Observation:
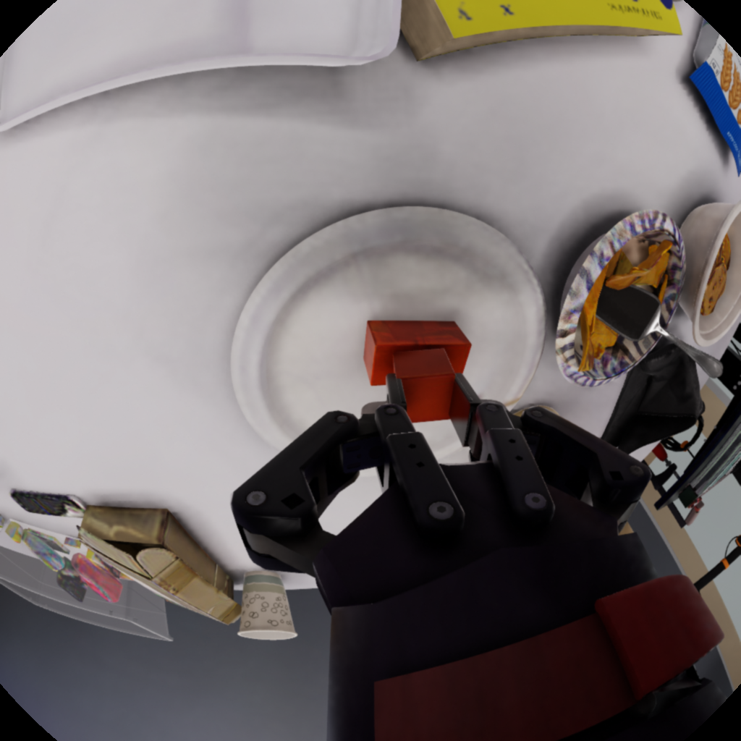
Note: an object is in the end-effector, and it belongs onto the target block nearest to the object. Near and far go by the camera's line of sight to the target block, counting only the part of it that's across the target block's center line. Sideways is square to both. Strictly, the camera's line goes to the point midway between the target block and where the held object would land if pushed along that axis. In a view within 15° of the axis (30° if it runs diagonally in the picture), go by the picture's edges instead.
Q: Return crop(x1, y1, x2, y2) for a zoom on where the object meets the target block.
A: crop(310, 270, 490, 450)
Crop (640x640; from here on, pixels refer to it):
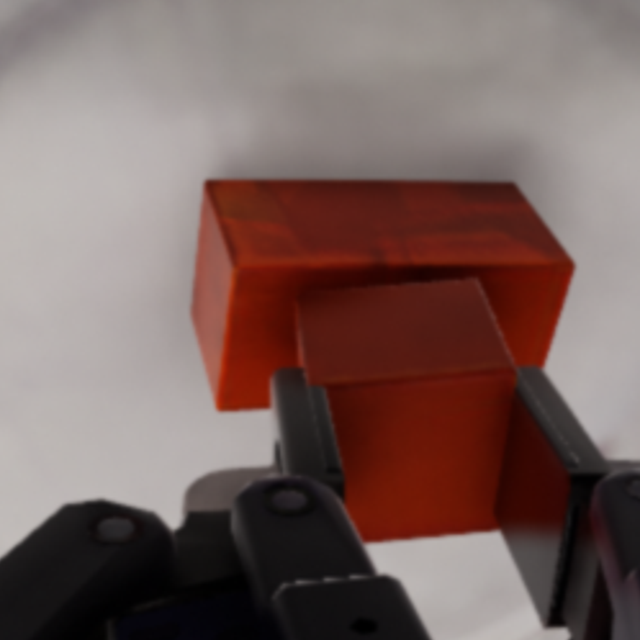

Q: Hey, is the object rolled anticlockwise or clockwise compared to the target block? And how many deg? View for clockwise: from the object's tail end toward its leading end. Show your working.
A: Across its leading end, its midline runs from [299, 370] to [476, 354]
Matched to the target block, that would run from [300, 356] to [475, 368]
So it's rolled about 10° anticlockwise
Final answer: anticlockwise, 10°

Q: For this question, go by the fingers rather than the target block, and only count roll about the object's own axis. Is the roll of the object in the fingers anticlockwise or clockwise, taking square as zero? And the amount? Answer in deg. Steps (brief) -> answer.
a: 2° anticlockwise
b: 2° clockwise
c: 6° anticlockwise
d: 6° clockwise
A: Across its leading end, its midline runs from [299, 370] to [476, 354]
Square in the fingers, that would run from [299, 362] to [476, 362]
So it's rolled about 6° anticlockwise
Final answer: c

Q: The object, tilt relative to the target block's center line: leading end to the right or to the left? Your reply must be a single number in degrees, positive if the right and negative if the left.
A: 6

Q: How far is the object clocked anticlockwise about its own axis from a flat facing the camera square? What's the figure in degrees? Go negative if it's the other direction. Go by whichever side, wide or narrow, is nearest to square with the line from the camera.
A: -11

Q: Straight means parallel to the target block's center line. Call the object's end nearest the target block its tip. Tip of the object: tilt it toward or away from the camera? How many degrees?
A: Toward, 11°

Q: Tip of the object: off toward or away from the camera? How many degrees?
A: Away, 11°

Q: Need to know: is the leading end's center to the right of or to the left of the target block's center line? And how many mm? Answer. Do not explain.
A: left, 3.2 mm

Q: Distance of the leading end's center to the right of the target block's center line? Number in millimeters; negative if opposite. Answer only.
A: -3.2
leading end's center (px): [388, 362]
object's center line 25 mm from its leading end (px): [411, 452]
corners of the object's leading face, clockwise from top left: [294, 291], [478, 276], [474, 427], [304, 442]
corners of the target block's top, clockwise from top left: [233, 266], [579, 262], [535, 399], [214, 414]
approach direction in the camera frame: [-0.18, -0.61, 0.77]
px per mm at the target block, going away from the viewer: 4.5
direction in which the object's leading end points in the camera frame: [-0.01, -0.51, 0.86]
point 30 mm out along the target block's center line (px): [458, 461]
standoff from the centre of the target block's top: 4.9 mm
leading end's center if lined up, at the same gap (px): [407, 356]
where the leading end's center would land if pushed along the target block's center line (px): [380, 344]
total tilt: 12°
